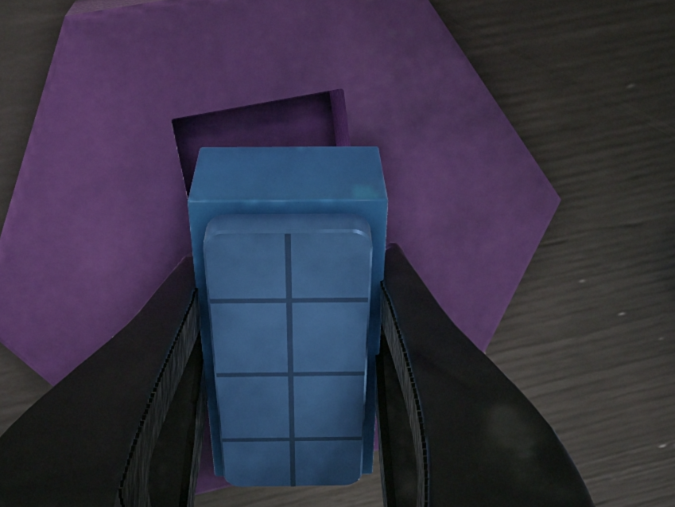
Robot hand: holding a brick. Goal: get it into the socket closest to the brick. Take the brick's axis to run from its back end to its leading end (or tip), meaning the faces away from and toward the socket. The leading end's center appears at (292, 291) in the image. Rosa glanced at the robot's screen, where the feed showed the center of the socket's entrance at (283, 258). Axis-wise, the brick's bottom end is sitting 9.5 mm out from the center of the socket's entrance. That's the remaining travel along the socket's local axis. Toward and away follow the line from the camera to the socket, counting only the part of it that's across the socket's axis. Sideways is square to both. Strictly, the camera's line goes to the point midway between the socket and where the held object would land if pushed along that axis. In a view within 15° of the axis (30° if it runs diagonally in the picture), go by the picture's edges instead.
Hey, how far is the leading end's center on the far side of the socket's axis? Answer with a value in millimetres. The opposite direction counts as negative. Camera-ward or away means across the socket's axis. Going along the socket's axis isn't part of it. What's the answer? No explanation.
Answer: +3
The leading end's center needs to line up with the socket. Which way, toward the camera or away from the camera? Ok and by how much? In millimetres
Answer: toward, 3 mm
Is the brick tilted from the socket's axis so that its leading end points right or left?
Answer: right
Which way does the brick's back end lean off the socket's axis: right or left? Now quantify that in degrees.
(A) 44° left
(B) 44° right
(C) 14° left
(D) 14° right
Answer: C
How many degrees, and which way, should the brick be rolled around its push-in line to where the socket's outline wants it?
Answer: 7° counterclockwise.
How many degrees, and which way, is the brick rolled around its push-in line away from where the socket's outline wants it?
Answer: 7° clockwise.
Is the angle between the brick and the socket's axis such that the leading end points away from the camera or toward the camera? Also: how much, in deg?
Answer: toward, 7°
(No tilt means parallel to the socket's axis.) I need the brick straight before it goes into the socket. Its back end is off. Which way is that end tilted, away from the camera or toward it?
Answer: Away from the camera.
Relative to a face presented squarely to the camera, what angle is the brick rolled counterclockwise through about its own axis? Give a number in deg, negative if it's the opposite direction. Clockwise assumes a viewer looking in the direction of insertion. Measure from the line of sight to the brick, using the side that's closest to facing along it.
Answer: +1
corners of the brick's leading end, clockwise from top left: (199, 146), (378, 145), (366, 407), (222, 409)
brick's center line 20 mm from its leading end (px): (291, 357)
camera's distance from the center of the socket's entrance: 17.0 cm
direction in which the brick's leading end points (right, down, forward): [-0.02, -0.55, 0.83]
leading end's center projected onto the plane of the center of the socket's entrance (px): (284, 272)
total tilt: 15°
